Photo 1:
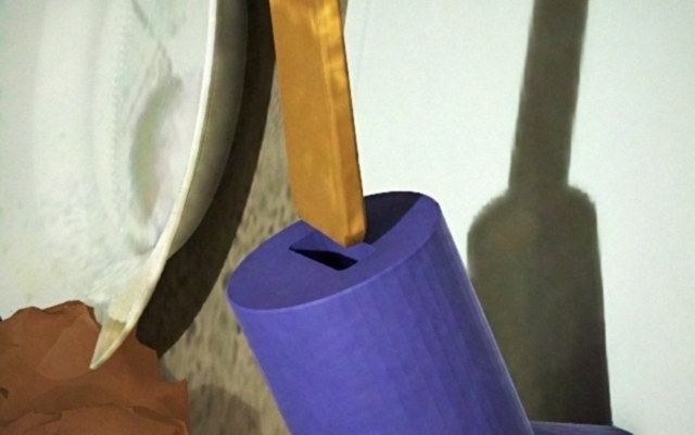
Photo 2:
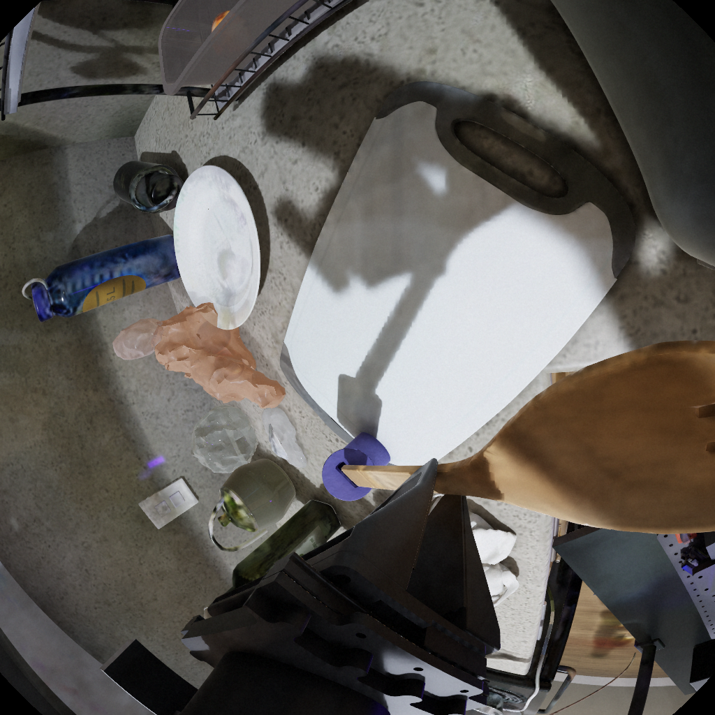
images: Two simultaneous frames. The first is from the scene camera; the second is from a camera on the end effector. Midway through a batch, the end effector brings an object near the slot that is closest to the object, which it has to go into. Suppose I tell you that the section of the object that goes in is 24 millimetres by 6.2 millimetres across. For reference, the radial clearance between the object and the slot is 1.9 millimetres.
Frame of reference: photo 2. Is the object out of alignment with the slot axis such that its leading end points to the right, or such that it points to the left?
left
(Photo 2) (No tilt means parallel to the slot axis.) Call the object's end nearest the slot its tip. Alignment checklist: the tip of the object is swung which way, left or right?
left
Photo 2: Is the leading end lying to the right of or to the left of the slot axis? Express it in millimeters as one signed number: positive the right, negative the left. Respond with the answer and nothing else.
+1.9
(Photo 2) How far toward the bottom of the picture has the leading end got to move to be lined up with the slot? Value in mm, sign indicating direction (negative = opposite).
-0.6
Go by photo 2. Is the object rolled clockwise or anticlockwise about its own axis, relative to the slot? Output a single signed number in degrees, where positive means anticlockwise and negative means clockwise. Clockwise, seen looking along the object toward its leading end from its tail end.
+1
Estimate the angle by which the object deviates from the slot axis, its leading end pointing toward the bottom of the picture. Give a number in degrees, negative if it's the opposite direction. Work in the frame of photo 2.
+1
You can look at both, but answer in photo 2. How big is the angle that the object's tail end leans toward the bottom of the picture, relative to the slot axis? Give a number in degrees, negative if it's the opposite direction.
-1
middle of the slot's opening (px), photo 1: [331, 248]
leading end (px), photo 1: [331, 230]
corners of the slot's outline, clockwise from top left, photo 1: [285, 248], [322, 226], [380, 248], [341, 272]
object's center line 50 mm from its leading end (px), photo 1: [304, 11]
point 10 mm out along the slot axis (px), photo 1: [314, 208]
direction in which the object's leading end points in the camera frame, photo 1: [0.11, 0.90, 0.43]
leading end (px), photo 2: [350, 475]
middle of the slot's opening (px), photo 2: [348, 474]
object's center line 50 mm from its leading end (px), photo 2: [367, 476]
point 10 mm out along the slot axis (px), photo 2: [348, 475]
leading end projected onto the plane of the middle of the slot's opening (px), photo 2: [350, 475]
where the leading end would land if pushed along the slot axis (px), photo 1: [338, 247]
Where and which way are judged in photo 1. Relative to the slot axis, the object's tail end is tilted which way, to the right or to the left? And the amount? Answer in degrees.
right, 15 degrees
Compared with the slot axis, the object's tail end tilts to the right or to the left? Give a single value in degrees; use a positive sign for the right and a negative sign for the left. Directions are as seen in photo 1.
+15
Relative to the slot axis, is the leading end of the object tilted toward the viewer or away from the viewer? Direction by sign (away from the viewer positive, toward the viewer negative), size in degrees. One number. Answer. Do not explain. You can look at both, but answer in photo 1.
+6
